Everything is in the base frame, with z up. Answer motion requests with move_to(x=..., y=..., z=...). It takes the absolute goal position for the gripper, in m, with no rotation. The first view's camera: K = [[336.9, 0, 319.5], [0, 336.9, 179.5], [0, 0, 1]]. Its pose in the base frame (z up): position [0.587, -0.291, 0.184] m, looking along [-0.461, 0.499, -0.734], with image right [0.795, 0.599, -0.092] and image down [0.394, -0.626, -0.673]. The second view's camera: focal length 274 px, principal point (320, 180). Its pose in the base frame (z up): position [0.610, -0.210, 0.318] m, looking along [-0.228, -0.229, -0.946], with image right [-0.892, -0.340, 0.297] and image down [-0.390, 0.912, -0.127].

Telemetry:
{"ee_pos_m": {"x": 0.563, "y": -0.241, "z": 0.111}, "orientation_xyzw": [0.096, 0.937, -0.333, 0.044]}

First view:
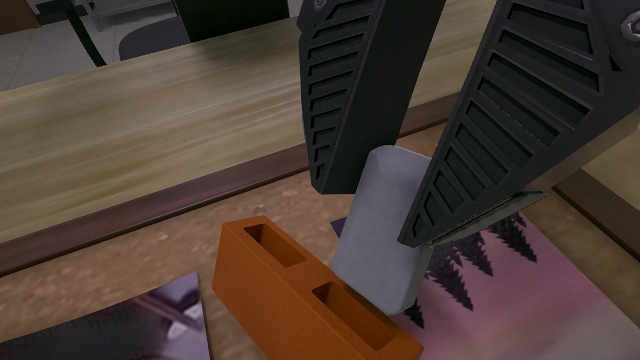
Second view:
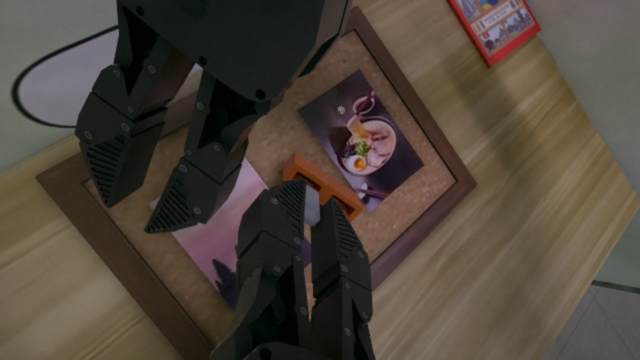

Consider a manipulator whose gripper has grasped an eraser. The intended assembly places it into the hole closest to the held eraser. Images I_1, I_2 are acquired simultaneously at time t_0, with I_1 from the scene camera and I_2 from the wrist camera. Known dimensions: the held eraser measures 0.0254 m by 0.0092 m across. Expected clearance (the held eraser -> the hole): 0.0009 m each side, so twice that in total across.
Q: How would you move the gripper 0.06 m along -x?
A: move_to(x=0.503, y=-0.241, z=0.111)

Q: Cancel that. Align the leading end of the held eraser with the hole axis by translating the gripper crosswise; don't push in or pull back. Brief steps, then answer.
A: Now at {"x": 0.563, "y": -0.241, "z": 0.111}
Move by {"x": -0.002, "y": -0.001, "z": 0.000}
x: 0.563 - 0.002 = 0.561
y: -0.241 - 0.001 = -0.242
z: 0.111 + 0.000 = 0.111
So: move_to(x=0.561, y=-0.242, z=0.111)
